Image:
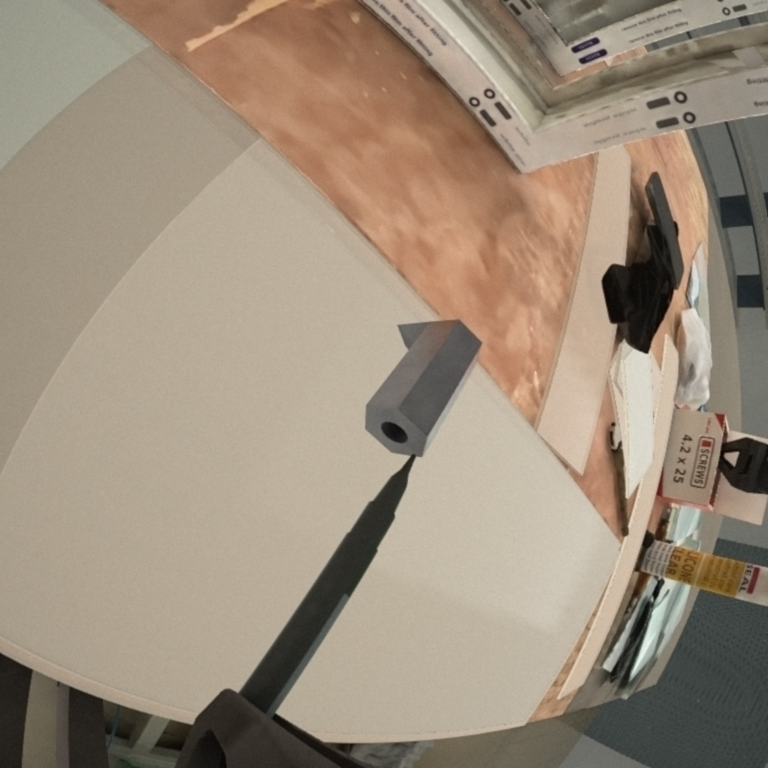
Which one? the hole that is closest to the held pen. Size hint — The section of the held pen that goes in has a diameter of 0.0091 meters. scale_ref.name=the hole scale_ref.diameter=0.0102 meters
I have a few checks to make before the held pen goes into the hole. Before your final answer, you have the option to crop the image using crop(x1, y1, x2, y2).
crop(340, 410, 500, 570)
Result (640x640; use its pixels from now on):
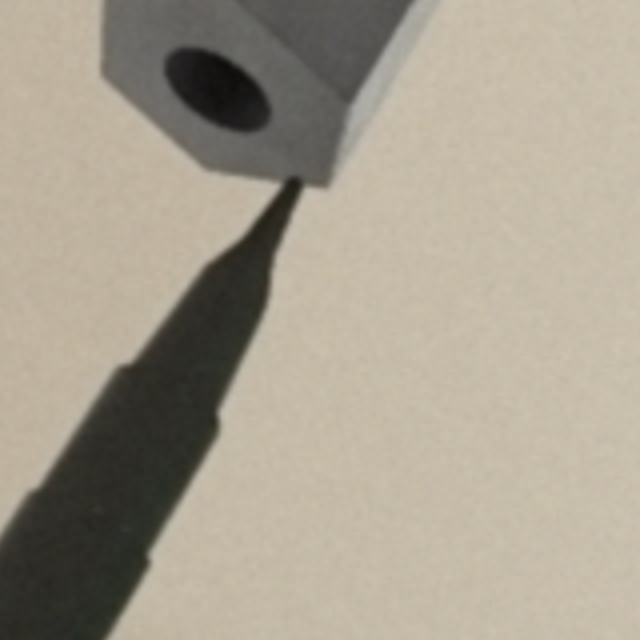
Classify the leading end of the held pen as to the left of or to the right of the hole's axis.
Right
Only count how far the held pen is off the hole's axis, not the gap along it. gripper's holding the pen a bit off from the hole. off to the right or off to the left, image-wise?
to the right
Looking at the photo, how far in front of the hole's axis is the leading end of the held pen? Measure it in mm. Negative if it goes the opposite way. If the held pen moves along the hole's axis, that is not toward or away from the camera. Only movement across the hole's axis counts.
3.3
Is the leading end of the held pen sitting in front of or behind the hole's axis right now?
In front
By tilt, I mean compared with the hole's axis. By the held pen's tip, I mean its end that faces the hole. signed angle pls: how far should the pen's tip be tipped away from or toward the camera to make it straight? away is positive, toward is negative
-2°
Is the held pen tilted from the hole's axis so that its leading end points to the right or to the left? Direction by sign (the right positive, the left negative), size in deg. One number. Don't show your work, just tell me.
-1
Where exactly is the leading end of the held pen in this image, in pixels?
(300, 174)
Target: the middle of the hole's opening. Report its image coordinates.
(217, 91)
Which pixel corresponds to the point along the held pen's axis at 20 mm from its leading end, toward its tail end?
(184, 371)
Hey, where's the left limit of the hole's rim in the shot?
(165, 57)
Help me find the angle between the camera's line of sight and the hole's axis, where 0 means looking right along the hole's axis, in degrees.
58
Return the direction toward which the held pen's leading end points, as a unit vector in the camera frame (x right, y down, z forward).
[0.47, -0.62, 0.63]
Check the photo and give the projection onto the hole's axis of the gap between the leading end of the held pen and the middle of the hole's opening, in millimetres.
4.4
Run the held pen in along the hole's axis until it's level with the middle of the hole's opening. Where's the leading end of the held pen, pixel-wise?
(325, 134)
